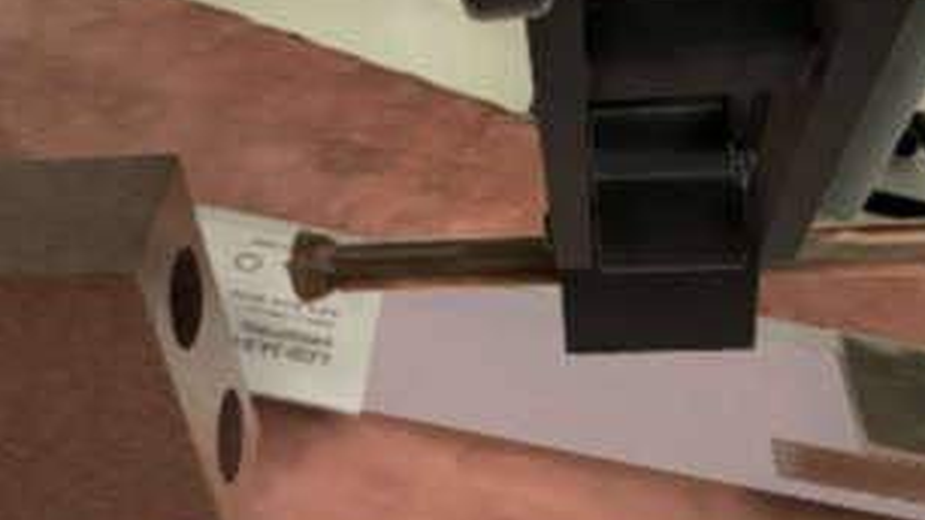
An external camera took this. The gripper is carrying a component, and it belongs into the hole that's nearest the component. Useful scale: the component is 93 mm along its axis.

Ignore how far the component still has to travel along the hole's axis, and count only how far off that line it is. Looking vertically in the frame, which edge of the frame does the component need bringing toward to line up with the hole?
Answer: The bottom edge
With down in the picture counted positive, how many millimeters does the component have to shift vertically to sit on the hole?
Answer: 3.0 mm
